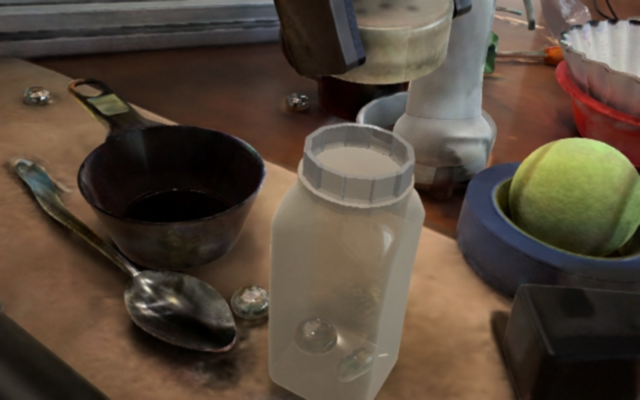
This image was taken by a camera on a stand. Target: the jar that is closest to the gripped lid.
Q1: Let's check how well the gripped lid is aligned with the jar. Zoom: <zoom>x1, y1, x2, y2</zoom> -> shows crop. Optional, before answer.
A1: <zoom>270, 0, 520, 250</zoom>
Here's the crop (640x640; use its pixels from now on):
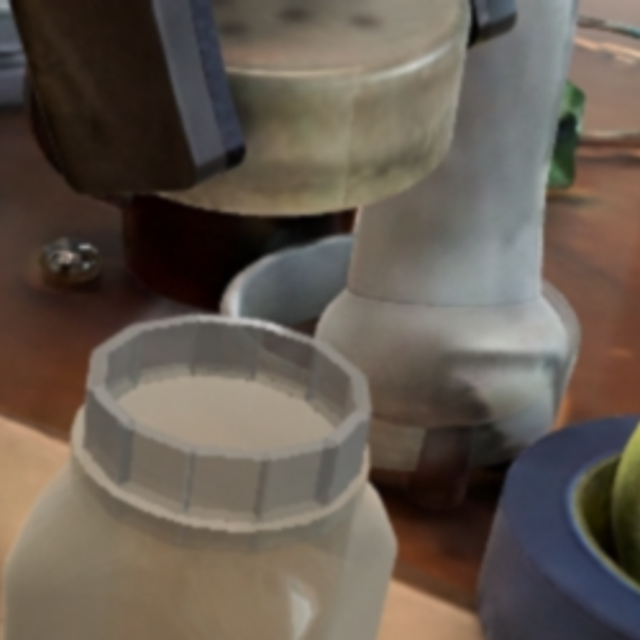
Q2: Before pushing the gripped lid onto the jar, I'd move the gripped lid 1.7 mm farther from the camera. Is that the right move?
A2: Not yet. That move goes the wrong way. Tilt the gripped lid's back end 3.5° right and 6.7° farther from the camera, pivoting on its bottom. Shift the gripped lid 1.7 mm closer to the camera. Then push it straight on.
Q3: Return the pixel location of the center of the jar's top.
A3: (229, 380)
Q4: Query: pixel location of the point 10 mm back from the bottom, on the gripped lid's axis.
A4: (273, 41)
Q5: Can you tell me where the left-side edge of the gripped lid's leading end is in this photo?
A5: (84, 116)
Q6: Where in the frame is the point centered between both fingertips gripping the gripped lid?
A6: (305, 120)
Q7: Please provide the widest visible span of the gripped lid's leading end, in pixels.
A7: 364 px
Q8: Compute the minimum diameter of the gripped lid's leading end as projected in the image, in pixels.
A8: 170 px
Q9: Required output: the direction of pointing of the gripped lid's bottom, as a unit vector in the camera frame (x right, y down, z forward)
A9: [0.00, 0.75, 0.66]
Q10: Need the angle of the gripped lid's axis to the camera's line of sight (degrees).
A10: 63.5°
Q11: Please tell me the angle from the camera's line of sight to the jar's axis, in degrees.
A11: 60.7°
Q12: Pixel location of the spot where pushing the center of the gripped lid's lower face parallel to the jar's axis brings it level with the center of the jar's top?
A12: (234, 374)
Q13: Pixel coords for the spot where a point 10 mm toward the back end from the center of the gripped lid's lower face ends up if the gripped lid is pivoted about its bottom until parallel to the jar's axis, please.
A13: (279, 37)
